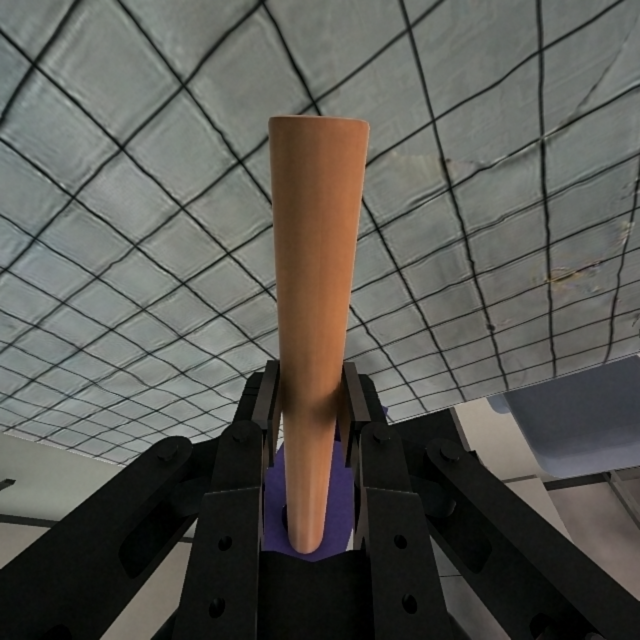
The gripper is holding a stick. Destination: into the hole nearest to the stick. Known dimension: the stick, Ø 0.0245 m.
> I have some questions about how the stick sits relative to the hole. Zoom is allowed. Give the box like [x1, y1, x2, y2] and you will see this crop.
[220, 440, 370, 590]
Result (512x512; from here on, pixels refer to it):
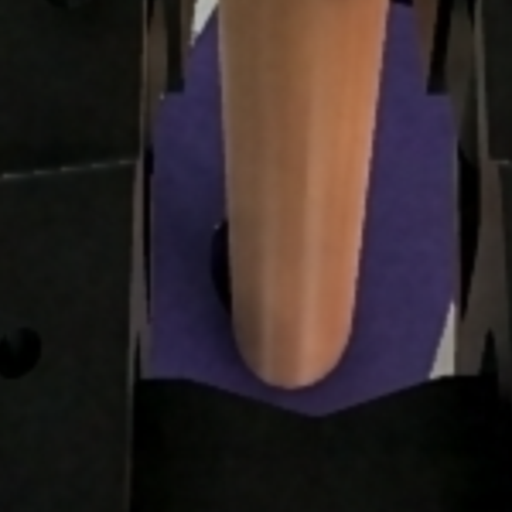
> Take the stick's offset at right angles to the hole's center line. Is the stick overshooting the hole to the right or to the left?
right
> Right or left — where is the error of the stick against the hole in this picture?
Right
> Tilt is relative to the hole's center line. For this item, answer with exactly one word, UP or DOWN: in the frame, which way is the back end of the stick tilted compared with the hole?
UP
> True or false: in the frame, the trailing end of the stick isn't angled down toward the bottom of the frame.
True
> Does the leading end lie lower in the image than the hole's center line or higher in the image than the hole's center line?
Lower
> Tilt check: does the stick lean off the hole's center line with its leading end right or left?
Right
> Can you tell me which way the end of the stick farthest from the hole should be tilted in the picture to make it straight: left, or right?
Right
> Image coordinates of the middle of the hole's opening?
(276, 254)
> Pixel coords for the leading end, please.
(292, 317)
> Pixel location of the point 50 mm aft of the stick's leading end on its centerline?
(296, 200)
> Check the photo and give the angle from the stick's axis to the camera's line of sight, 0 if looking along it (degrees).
19 degrees
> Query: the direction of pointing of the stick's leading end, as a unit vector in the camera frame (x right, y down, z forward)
[-0.04, 0.83, 0.55]
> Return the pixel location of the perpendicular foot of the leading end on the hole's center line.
(278, 251)
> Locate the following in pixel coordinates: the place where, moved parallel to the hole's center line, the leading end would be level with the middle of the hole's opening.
(289, 319)
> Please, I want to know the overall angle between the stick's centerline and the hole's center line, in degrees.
15 degrees
